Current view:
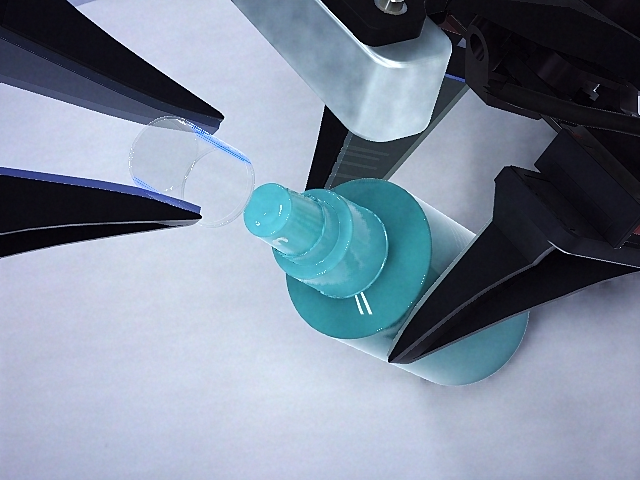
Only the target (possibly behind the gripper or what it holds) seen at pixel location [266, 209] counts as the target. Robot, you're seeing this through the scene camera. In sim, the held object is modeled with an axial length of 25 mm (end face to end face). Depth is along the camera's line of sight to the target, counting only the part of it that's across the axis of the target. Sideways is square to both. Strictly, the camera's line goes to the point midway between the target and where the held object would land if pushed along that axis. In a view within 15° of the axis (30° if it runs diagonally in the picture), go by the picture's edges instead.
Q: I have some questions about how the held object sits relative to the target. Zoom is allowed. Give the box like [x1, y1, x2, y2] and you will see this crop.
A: [140, 80, 380, 320]
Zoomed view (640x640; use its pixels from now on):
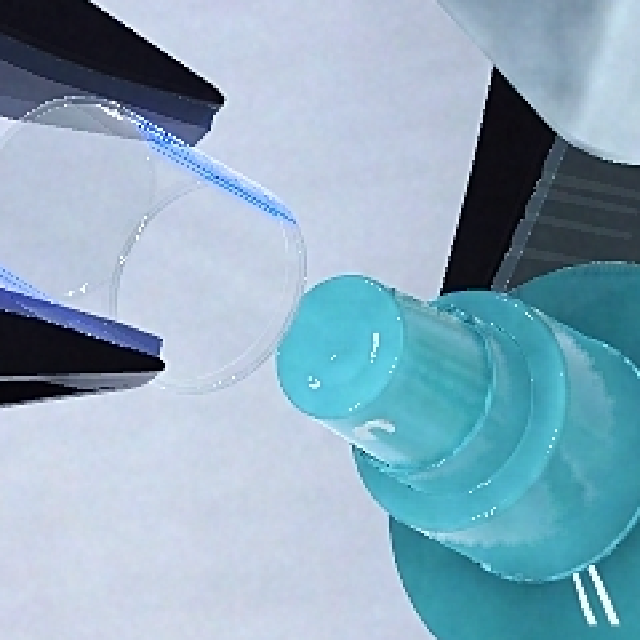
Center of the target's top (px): [336, 344]
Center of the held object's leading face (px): [208, 285]
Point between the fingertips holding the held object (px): [177, 245]
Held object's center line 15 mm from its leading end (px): [120, 235]
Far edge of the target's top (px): [283, 315]
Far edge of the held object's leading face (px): [128, 242]
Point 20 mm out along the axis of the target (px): [220, 281]
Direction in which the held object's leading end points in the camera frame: [0.46, 0.27, 0.85]
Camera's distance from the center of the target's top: 42.3 cm
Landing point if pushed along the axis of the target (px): [352, 364]
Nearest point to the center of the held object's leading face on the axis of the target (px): [191, 265]
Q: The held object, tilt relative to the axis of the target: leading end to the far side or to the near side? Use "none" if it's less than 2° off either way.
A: Far side
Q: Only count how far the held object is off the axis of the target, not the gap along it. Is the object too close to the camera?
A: Yes.
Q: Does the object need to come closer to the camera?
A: No.
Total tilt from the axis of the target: 3°
